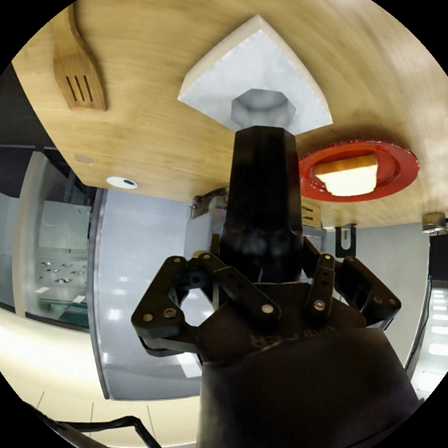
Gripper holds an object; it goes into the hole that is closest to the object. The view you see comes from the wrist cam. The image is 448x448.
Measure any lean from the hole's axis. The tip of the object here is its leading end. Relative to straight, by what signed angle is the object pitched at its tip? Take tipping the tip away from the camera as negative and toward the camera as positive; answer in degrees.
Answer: +16°

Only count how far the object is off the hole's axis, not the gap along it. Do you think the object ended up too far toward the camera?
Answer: No
